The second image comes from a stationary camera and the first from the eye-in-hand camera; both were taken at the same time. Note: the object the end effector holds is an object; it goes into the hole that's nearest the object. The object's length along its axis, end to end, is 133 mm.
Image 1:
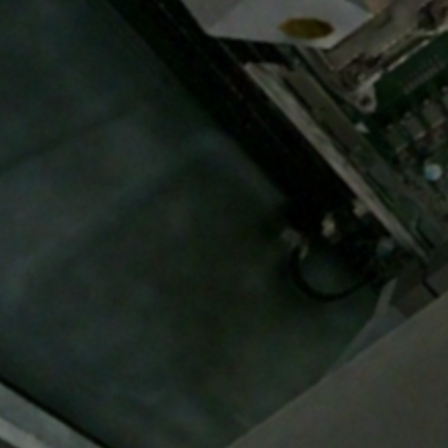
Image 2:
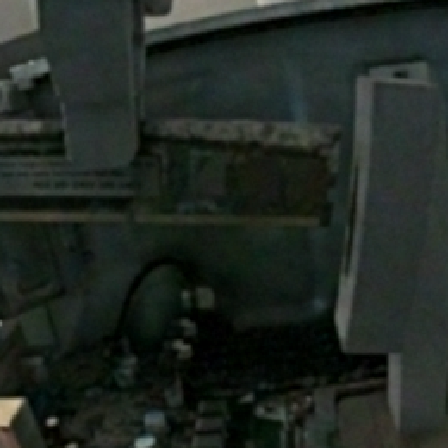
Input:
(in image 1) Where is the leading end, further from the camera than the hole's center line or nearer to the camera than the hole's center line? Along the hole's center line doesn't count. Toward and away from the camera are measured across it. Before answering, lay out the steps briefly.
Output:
Image 1: leading end at (276, 66), hole at (311, 29)
Image 2: leading end at (335, 177), hole at (351, 224)
Let g be the gap along the axis, d the offset away from image 1's camera, and s the offset to the right in image 1
s ≈ -12.5 mm
In image 1 it looks 2.3 mm out along the axis: 0.97 g + 0.23 d + 0.01 s = 2.3
In image 2 it looks -13.7 mm across the axis (down is positive): 0.81 d + 0.59 s = -13.7
Solving: g = 4.4 mm, d = -7.8 mm
=> nearer
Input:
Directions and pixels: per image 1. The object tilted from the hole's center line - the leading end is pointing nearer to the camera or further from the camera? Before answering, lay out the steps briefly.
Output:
If it were straight, the object would be seen about 78° from end-on
It's seen about 74° from end-on
Its tail end leans 78 - 74 = 4° nearer to the camera, so its leading end points further from the camera
=> further
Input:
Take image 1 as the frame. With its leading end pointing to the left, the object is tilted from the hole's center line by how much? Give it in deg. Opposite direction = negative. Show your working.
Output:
Leading end at (276, 66)
50 mm back along its center line: (410, 217)
If it were straight, that would be at (392, 228)
The difference has a component of 21.0 px to the right
At about 3.81 px/mm, that's 21.0 / 3.81 = 5.5 mm
Its tail end leans asin(5.5 / 50) = 6° that way, so its leading end points to the left
=> 6
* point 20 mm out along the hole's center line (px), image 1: (355, 94)
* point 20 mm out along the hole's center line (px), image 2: (284, 221)
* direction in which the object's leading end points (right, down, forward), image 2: [1.00, 0.02, -0.05]
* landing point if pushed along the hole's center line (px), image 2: (349, 178)
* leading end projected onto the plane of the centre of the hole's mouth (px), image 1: (266, 51)
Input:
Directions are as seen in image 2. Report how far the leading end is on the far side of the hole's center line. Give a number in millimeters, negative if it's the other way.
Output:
6.1
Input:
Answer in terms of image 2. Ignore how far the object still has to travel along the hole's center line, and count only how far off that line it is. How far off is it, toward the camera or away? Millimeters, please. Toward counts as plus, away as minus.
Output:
-6.1 mm
